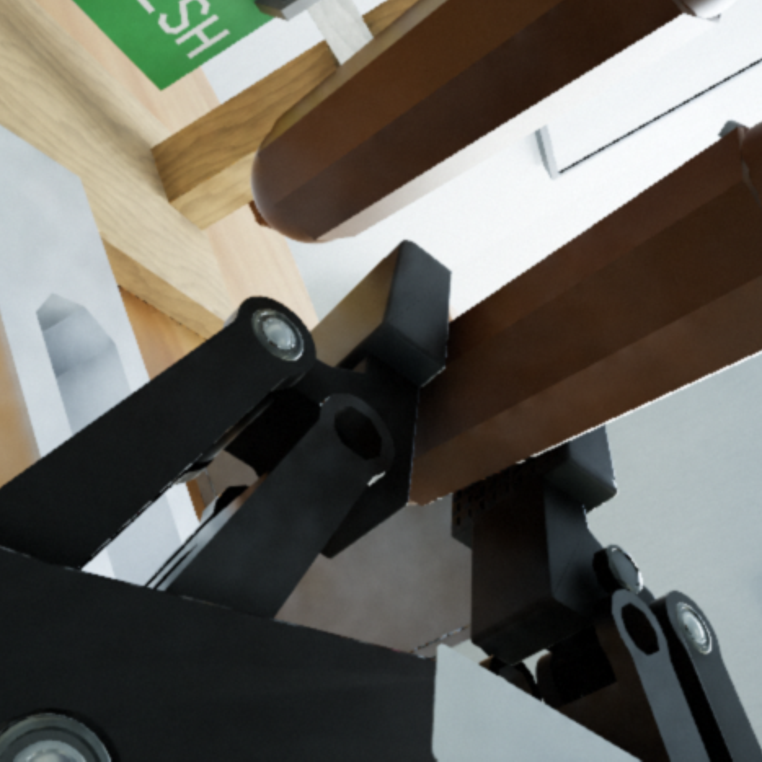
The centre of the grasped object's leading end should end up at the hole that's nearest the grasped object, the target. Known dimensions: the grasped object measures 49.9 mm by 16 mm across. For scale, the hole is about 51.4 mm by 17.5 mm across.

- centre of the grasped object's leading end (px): (323, 328)
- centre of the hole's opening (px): (121, 464)
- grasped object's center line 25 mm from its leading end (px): (458, 243)
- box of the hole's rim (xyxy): [38, 296, 202, 664]
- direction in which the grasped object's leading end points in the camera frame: [-0.60, 0.35, 0.72]
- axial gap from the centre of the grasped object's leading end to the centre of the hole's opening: 0.0311 m
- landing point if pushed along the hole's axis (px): (127, 436)
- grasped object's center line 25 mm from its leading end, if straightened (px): (497, 232)

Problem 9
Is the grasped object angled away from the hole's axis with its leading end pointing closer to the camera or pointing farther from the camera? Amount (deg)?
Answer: 35 deg farther

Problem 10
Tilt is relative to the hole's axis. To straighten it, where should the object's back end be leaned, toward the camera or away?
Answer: It should be leaned away from the camera.

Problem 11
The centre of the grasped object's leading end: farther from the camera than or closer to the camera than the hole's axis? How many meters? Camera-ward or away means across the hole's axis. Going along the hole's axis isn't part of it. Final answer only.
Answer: 0.0052 m farther

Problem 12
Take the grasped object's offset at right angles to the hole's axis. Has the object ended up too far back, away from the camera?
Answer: Yes

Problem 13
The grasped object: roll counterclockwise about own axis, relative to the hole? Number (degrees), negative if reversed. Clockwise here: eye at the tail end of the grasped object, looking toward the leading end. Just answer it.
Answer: 8
